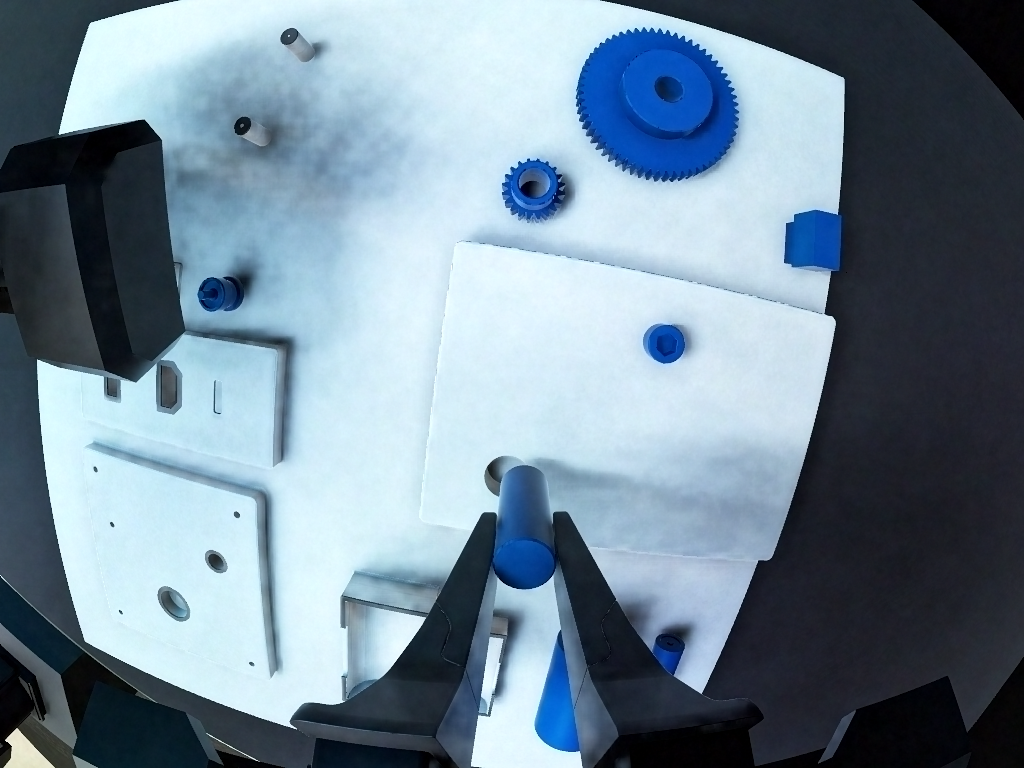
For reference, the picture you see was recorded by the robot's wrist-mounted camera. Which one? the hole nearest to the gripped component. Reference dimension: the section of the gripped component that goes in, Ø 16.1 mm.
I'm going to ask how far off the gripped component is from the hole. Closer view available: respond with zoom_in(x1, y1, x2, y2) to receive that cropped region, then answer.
zoom_in(420, 410, 610, 600)
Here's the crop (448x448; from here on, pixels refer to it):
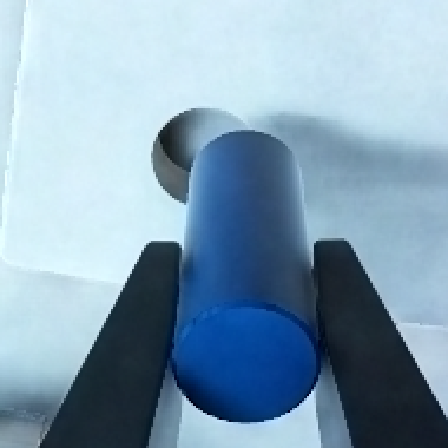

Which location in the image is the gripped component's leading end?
(245, 180)

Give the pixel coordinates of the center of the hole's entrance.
(206, 158)

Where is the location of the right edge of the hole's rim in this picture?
(260, 159)

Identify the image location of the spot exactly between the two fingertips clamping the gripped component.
(236, 263)

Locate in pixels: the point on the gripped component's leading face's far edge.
(244, 229)

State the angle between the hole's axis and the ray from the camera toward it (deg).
21 degrees

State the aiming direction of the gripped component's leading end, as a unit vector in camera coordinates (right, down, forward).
[0.02, -0.22, 0.98]

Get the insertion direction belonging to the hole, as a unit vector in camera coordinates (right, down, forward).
[0.01, -0.18, 0.98]

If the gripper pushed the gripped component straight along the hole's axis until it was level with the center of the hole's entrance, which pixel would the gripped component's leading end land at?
(244, 146)

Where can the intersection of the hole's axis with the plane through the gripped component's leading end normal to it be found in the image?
(204, 193)

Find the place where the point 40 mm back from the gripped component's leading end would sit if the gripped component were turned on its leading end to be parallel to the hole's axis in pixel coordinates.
(249, 311)

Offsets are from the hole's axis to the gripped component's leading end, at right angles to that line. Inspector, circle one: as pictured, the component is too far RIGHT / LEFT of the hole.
Right

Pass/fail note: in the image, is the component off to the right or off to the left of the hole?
Off to the right

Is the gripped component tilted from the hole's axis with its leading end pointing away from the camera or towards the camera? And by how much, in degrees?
Towards, 2 degrees

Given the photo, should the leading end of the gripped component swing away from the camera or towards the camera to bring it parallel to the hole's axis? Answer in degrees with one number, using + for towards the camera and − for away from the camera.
-2

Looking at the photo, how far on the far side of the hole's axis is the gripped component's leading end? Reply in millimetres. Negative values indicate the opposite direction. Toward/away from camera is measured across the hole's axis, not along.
-2.1
